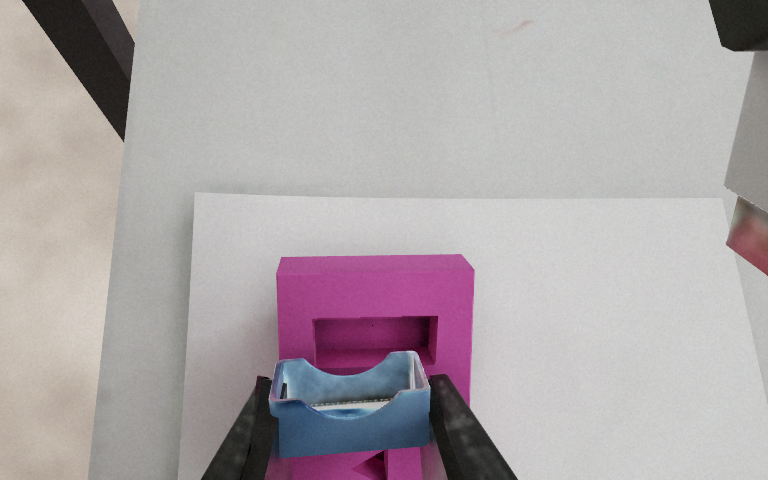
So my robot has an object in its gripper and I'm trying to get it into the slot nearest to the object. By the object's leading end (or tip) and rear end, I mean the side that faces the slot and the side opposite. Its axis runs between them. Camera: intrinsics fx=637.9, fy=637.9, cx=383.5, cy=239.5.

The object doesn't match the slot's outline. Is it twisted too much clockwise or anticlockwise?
anticlockwise

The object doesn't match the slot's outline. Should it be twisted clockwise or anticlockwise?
clockwise

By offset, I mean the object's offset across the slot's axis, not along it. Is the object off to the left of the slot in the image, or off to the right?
It's off to the left.

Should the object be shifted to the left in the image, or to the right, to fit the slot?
It should be shifted to the right.
